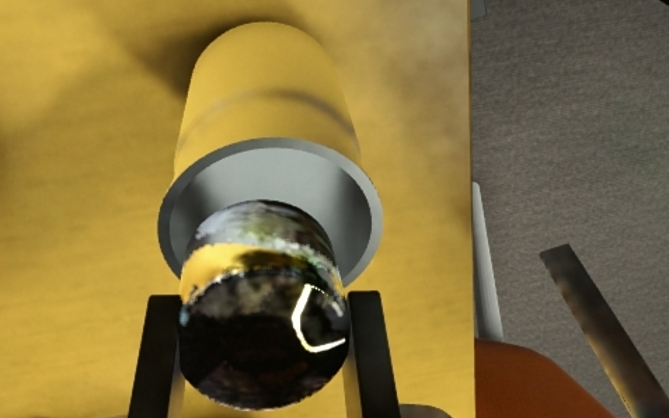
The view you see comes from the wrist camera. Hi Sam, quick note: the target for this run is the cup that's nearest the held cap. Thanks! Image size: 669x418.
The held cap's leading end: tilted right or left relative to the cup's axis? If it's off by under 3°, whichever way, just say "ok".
ok
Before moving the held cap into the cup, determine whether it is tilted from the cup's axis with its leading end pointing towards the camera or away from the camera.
away
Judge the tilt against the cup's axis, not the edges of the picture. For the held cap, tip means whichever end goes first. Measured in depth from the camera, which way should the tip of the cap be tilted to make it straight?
Toward the camera
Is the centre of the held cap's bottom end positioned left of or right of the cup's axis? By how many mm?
left, 3.5 mm
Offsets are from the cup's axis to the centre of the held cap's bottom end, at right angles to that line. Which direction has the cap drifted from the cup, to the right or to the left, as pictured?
It has drifted to the left.
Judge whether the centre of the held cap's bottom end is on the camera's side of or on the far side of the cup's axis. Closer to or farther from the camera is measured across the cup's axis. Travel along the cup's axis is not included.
far side
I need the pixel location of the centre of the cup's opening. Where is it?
(272, 230)
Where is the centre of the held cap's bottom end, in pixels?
(259, 264)
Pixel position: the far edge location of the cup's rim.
(274, 302)
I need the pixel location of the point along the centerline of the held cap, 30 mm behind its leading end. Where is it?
(265, 347)
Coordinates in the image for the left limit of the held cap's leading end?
(183, 269)
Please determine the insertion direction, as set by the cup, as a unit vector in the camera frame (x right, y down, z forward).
[-0.10, -0.52, 0.85]
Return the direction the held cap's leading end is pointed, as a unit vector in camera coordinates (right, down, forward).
[-0.13, -0.39, 0.91]
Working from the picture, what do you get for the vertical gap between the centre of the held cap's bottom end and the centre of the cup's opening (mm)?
7.7 mm
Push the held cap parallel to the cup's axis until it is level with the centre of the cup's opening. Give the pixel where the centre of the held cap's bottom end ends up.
(259, 243)
